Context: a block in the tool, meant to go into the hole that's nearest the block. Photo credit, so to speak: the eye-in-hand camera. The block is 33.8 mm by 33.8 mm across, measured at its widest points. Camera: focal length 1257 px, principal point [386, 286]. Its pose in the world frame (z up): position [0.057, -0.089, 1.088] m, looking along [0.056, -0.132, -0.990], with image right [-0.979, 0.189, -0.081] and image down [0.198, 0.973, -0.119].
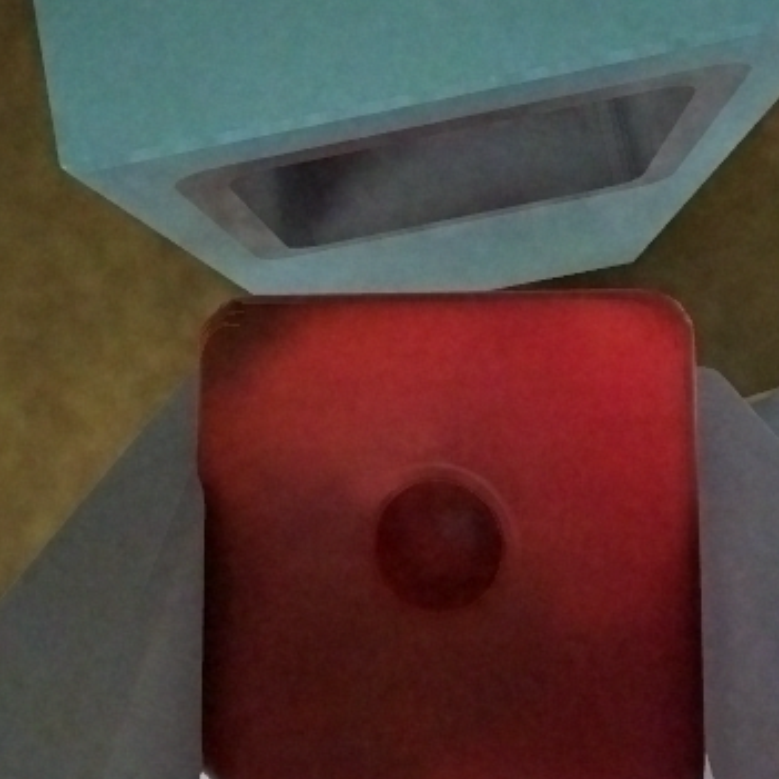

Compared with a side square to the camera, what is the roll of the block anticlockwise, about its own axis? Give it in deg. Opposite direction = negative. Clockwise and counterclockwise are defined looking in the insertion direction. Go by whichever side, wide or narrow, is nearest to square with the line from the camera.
+6
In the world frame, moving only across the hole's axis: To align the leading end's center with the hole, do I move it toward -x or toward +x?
-x
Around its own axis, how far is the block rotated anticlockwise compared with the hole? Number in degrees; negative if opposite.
+6
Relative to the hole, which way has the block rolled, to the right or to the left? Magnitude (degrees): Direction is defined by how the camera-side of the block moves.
6° left
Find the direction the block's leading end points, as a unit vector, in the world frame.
[-0.19, -0.98, 0.01]
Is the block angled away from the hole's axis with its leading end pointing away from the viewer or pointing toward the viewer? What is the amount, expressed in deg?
1° toward
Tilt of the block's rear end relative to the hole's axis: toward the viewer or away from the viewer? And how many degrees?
1° away
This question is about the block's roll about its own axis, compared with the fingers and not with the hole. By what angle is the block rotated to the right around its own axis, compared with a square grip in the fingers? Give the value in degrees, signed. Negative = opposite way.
-7
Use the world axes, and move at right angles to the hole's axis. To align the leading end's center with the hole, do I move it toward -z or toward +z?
-z
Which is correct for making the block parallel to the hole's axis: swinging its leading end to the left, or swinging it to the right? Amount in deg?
11° left
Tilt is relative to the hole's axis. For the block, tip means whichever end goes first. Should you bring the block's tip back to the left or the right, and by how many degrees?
The left, 11°
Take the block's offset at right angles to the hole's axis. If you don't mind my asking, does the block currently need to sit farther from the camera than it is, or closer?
farther
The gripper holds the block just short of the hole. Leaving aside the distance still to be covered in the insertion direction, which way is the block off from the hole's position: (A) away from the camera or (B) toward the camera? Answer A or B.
B
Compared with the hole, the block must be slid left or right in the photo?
Right
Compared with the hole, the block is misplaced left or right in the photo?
Left
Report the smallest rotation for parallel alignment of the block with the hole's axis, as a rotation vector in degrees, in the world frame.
[1, 0, 11]
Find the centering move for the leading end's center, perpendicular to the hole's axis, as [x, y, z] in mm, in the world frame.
[-2.2, 0.0, -4.9]
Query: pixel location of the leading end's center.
[461, 309]
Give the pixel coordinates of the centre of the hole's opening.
[462, 180]
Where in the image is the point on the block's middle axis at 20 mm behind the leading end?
[462, 567]
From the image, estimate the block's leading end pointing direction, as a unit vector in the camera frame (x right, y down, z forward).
[0.00, -0.99, 0.11]
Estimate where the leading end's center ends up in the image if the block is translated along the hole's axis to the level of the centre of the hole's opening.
[434, 173]
